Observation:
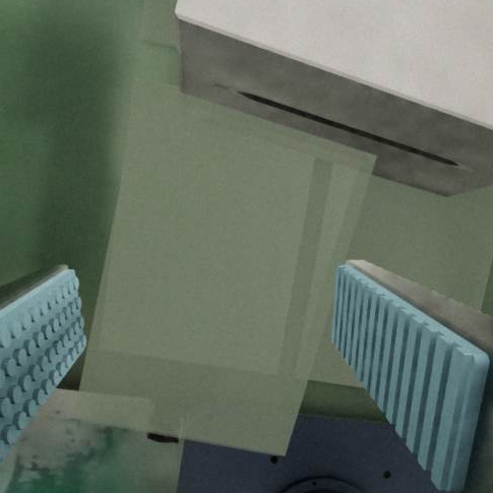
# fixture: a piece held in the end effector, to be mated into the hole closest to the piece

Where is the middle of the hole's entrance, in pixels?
[353, 130]
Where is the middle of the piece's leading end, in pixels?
[265, 119]
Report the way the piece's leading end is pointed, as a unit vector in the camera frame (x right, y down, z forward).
[0.26, -0.95, -0.17]
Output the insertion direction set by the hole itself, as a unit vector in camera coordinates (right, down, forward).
[0.25, -0.96, -0.09]
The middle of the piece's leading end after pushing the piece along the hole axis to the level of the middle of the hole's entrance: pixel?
[270, 101]
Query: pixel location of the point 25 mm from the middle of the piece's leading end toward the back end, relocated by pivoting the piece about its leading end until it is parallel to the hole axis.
[240, 215]
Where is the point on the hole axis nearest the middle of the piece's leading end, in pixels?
[348, 148]
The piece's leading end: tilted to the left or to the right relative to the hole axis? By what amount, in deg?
1° right
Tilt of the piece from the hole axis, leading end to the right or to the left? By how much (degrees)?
1° right
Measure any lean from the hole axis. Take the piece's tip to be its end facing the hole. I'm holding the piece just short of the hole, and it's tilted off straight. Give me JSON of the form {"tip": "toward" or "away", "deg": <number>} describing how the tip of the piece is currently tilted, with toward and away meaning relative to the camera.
{"tip": "toward", "deg": 5}
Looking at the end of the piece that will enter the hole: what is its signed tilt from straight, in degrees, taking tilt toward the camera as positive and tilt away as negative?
5°
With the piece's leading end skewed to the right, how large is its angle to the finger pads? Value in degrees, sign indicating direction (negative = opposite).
16
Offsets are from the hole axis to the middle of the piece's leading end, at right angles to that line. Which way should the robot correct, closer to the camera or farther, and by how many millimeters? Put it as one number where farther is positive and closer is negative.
+5.5 mm
